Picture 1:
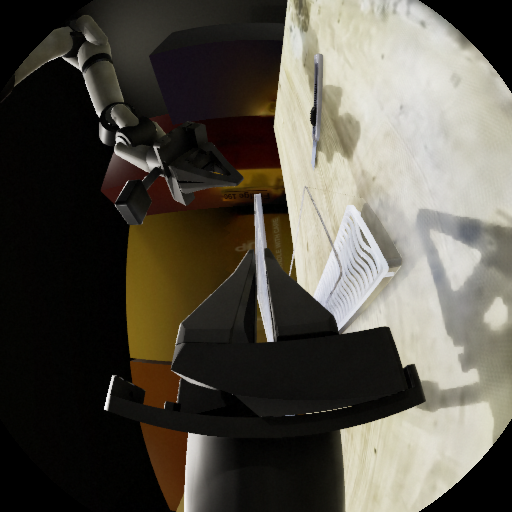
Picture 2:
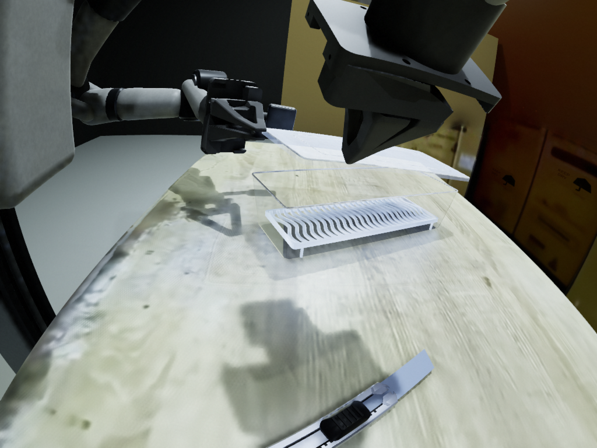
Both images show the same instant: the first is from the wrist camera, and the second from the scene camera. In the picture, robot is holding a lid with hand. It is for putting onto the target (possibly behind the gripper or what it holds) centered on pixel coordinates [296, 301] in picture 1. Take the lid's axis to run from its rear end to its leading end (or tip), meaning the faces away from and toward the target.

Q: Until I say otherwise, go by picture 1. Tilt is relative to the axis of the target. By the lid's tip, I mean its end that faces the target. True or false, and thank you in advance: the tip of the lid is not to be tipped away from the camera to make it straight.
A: False
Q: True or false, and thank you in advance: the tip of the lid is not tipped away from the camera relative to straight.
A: True
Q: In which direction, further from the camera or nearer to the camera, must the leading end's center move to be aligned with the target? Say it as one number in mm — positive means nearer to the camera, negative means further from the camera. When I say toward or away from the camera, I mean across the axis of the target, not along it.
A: 12.1
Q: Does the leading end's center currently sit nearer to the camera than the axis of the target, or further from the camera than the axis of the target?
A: Further
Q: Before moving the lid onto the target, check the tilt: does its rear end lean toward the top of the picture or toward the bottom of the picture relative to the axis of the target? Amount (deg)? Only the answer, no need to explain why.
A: Up, 1°
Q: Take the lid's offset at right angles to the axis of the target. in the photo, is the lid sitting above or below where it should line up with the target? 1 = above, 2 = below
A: 2
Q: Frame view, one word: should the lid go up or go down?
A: up
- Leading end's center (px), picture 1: [272, 308]
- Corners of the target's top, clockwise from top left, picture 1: [304, 182], [343, 272], [289, 361], [281, 310]
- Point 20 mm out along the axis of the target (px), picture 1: [281, 303]
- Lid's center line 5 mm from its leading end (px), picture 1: [268, 308]
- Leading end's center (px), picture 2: [381, 157]
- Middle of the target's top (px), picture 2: [368, 180]
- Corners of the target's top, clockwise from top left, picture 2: [249, 172], [411, 166], [460, 191], [285, 208]
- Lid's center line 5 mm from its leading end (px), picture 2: [382, 153]
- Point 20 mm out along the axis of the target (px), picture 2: [371, 165]
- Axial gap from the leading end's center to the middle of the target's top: 31.5 mm
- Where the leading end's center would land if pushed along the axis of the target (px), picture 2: [376, 180]
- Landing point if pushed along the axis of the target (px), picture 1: [295, 305]
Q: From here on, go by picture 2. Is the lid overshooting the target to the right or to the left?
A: right
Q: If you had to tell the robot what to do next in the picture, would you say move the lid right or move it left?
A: I'd say move it left.
